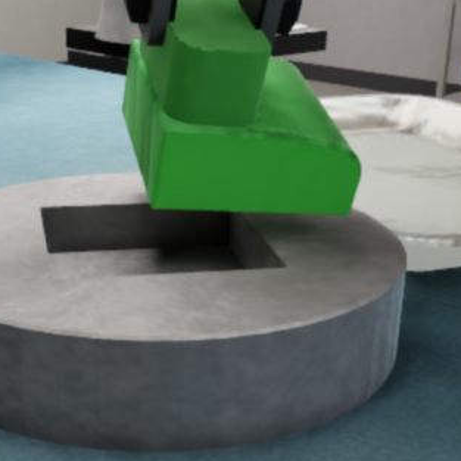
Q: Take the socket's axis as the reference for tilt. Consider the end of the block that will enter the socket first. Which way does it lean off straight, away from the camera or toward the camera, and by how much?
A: Away from the camera, 14°

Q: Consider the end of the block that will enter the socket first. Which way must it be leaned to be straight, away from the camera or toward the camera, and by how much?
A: Toward the camera, 14°

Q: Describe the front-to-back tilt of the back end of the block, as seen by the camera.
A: Leaning toward the camera

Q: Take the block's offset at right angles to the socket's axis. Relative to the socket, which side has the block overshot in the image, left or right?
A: Right

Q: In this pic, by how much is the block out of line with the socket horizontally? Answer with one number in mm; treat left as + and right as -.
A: -23.7 mm

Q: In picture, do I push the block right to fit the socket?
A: No

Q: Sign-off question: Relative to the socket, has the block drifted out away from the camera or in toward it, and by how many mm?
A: Out away from the camera, 24.2 mm

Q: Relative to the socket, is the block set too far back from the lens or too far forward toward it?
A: Too far back from the lens, 24.2 mm.

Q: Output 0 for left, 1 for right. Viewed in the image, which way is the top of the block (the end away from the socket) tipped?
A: 1

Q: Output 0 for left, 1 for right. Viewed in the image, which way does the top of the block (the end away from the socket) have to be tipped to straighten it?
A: 0
